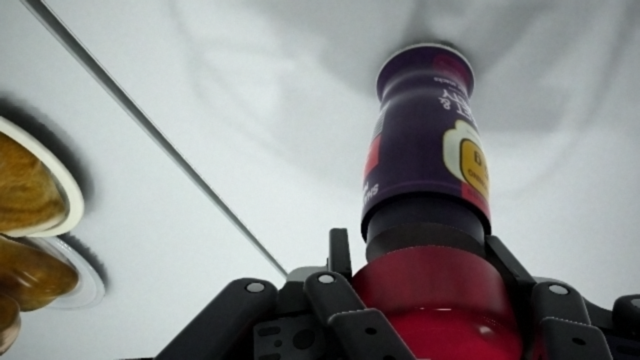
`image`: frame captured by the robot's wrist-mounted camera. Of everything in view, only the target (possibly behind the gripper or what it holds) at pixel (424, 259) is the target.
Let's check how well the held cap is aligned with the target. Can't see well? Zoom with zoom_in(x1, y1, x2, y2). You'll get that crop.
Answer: zoom_in(270, 80, 550, 360)
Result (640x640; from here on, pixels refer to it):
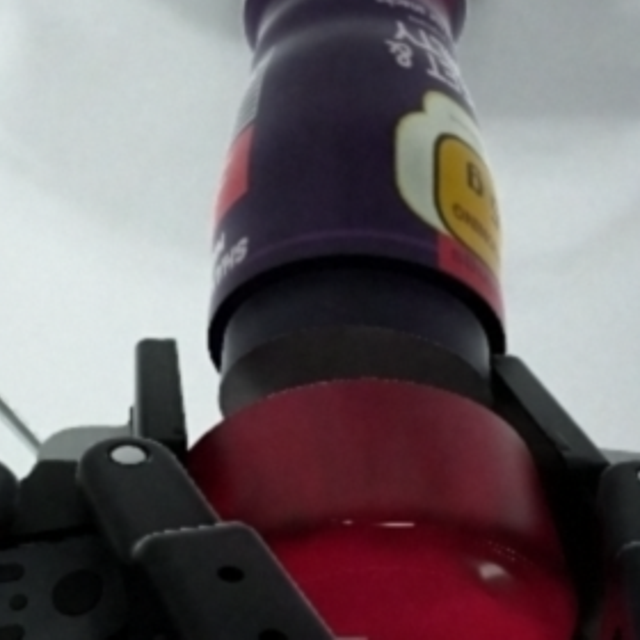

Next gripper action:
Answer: Swing the held cap's tail end 7.9° to the left and 8.1° away from the viewer, pivoting on its leading end. Move the held cap 1 mm to the right and 6 mm away from the viewer. Then guide it straight on.

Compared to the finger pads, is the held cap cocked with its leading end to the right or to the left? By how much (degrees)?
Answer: Left, 0.3°
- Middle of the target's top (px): (352, 410)
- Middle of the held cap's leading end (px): (348, 504)
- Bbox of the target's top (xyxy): [220, 327, 492, 479]
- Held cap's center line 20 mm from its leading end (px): (370, 635)
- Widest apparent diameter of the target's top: 273 px
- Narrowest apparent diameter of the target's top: 151 px
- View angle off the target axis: 55.8°
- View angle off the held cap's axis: 53.0°
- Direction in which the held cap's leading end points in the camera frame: [0.04, -0.61, 0.79]
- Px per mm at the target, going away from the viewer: 3.6
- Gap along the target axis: 20 mm
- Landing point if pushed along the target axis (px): (348, 388)
